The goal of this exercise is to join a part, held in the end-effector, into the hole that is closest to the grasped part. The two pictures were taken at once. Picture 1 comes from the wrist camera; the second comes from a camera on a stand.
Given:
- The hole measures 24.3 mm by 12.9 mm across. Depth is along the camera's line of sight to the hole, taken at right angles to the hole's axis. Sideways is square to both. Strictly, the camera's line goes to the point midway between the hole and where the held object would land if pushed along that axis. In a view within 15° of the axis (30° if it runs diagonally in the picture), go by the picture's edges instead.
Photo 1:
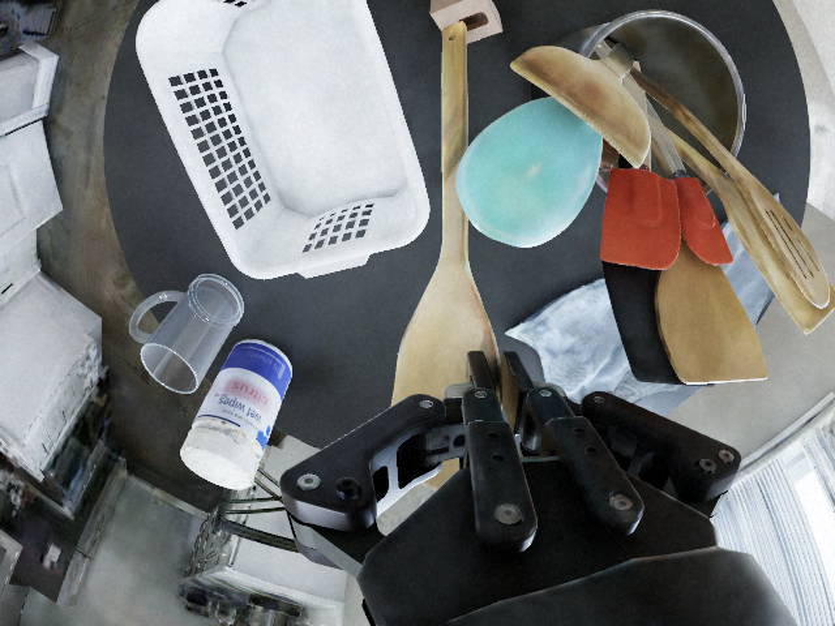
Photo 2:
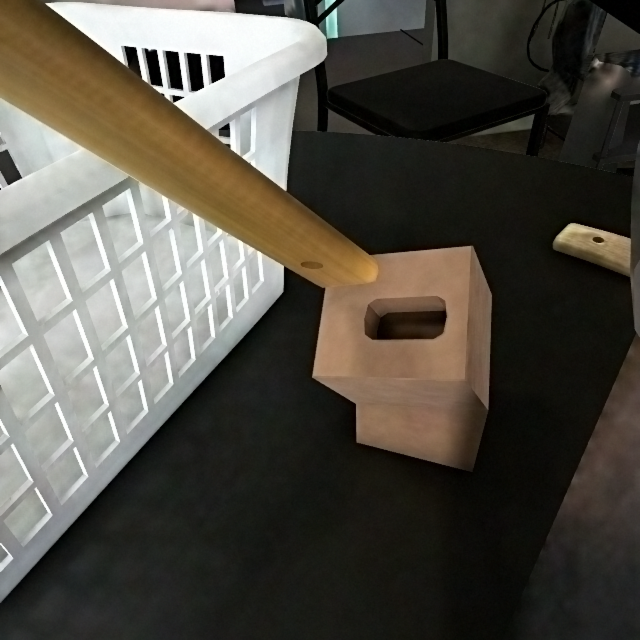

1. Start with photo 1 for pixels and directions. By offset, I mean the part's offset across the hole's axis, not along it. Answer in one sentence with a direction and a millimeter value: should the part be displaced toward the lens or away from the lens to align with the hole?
It should be displaced 2.3 mm away from the lens.
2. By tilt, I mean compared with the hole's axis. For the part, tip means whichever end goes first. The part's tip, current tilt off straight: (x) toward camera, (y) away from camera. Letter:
x
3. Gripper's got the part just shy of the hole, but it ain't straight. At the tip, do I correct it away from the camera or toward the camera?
Away
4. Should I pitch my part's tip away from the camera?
Yes.
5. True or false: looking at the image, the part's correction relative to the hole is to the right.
True
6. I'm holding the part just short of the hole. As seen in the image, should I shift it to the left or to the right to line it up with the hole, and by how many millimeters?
To the right, 14.8 mm
